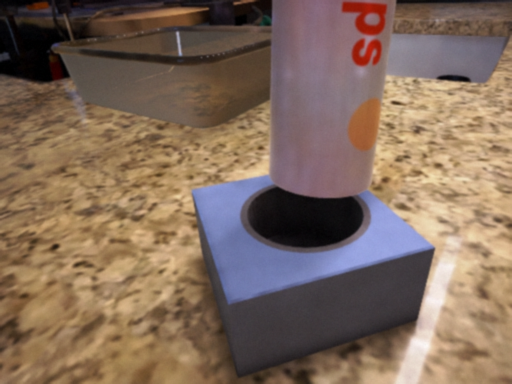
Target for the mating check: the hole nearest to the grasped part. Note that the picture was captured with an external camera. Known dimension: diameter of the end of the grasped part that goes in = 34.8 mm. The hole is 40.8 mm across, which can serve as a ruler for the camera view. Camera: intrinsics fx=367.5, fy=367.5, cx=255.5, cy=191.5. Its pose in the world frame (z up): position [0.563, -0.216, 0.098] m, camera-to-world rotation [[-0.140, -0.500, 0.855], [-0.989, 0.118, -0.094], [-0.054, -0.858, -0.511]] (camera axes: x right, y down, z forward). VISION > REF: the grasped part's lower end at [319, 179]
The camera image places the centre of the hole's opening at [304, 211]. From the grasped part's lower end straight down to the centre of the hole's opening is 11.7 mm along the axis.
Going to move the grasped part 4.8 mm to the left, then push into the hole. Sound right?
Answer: Not yet. Tilt the grasped part's rear end 3.1° to the left and 8.8° toward the viewer, pivoting on its lower end. Then make that move, and slide it straight in.

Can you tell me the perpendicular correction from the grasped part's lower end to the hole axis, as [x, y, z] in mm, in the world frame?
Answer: [-0.5, 5.1, 0.0]

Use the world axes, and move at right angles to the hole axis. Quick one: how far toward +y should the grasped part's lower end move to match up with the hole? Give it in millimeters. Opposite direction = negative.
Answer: +5.1

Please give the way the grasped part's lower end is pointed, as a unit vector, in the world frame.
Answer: [-0.13, 0.09, -0.99]

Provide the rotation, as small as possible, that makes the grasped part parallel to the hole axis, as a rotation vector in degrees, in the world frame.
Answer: [-5, -8, 0]

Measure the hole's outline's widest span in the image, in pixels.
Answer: 116

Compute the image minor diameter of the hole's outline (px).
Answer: 64

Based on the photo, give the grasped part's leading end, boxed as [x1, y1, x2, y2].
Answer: [268, 164, 370, 200]

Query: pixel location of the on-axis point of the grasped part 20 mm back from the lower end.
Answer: [324, 121]

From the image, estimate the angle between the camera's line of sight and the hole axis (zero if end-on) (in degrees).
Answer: 56.2

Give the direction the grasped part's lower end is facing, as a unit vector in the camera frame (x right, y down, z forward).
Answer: [-0.02, 0.92, 0.38]

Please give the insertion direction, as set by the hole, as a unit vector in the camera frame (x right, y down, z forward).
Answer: [0.05, 0.86, 0.51]

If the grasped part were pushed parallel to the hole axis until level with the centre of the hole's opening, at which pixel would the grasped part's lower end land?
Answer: [317, 208]

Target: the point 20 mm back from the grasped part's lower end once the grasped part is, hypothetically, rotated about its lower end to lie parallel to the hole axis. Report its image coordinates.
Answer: [321, 124]
